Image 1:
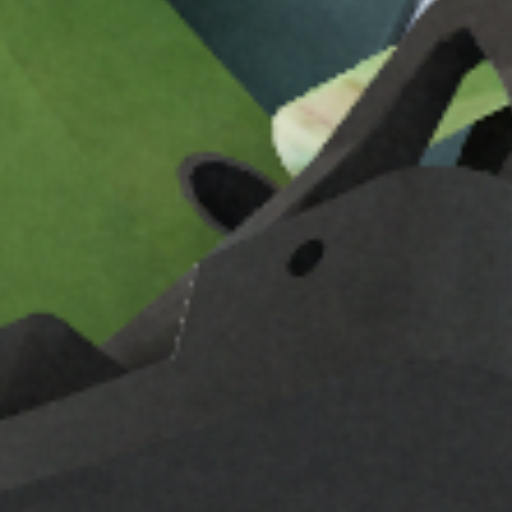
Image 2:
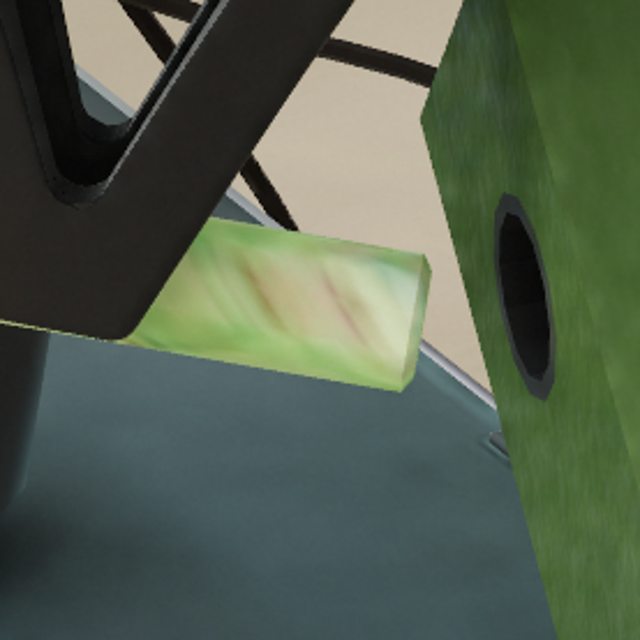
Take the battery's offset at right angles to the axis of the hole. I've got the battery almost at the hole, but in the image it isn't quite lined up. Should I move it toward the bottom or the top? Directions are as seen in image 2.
top
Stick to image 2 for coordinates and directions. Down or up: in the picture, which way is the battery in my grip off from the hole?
down
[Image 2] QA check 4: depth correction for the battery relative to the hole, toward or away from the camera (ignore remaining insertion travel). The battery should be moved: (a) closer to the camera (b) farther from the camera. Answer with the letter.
a
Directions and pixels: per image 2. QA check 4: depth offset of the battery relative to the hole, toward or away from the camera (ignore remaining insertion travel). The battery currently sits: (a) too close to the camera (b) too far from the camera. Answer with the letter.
b
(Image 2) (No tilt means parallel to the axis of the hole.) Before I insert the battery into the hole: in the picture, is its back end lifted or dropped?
Lifted
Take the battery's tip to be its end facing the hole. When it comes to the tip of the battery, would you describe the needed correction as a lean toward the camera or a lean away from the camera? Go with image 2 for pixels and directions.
Away
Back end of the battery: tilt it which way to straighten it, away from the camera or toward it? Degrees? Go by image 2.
Toward the camera, 14°
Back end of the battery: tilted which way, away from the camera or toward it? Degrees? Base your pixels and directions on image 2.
Away from the camera, 14°
